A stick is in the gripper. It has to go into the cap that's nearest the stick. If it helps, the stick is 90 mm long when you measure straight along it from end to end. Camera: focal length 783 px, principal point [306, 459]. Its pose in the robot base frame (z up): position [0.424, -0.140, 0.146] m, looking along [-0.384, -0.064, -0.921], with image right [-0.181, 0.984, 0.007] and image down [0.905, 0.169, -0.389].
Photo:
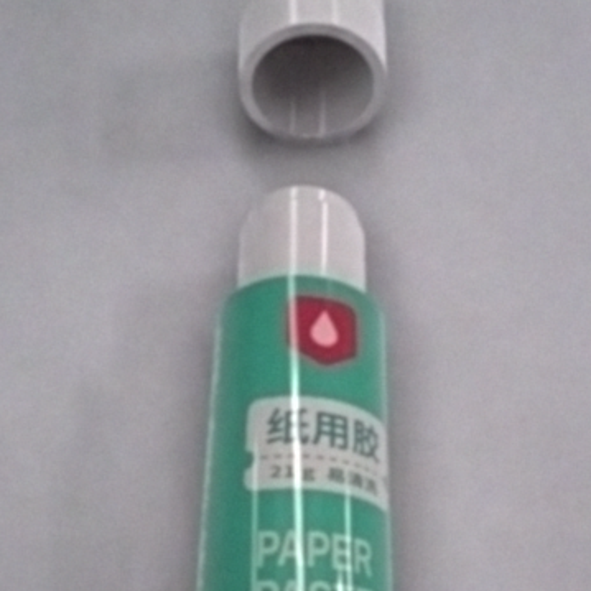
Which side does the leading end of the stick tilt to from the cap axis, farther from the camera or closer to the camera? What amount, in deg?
farther, 1 degree
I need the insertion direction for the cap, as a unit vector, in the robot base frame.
[-0.98, -0.19, 0.00]
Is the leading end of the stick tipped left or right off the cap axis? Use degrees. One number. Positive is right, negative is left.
1
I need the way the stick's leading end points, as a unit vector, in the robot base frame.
[-0.99, -0.16, -0.02]
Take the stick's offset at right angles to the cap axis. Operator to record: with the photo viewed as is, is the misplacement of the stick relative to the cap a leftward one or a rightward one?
Leftward
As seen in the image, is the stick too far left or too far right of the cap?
Too far left
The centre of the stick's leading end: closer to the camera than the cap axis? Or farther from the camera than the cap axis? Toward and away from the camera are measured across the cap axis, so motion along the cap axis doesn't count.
farther
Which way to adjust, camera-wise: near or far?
Near.
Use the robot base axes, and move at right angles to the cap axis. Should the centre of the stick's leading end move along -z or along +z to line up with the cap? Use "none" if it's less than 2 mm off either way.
+z
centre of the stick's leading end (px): [302, 225]
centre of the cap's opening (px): [312, 88]
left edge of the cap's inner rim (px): [251, 89]
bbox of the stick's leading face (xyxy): [247, 185, 358, 260]
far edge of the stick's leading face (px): [303, 260]
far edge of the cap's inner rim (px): [312, 136]
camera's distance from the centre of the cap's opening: 14.8 cm
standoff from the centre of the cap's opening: 26.9 mm
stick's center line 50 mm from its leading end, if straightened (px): [305, 523]
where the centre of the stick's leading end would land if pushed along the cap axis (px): [301, 100]
